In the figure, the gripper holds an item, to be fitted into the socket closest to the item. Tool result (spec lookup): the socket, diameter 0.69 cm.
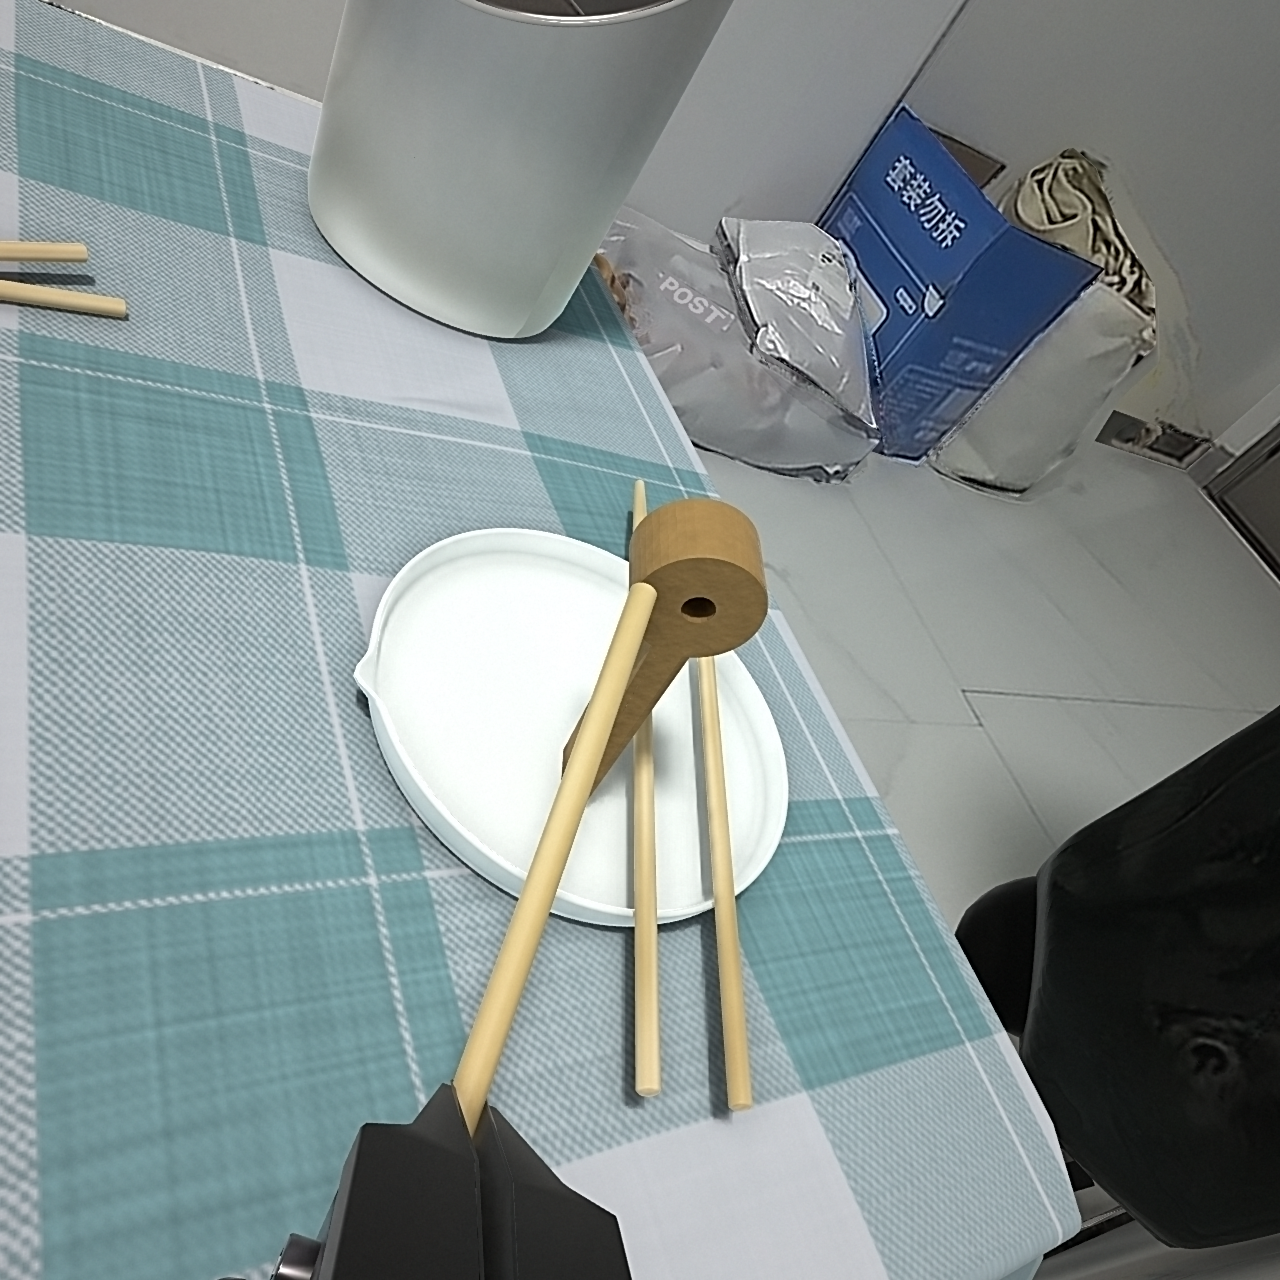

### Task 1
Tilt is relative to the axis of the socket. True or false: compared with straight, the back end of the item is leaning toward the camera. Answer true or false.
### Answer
false

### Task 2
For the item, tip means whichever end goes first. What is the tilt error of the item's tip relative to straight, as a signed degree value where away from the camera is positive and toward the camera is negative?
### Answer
-11°

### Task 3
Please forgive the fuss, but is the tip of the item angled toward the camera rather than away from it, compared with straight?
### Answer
Yes

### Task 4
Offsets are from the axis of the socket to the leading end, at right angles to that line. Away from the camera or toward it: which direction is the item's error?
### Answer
Toward the camera.

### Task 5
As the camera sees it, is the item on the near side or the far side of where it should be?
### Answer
the near side

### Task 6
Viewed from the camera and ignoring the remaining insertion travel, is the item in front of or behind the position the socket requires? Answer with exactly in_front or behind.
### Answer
in_front

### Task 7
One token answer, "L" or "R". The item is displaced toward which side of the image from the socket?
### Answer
L

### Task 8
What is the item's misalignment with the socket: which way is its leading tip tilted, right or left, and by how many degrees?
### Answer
Right, 17 degrees

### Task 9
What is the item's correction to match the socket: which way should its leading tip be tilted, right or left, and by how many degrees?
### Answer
Left, 17 degrees

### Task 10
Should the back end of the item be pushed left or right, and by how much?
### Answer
Right, 17°
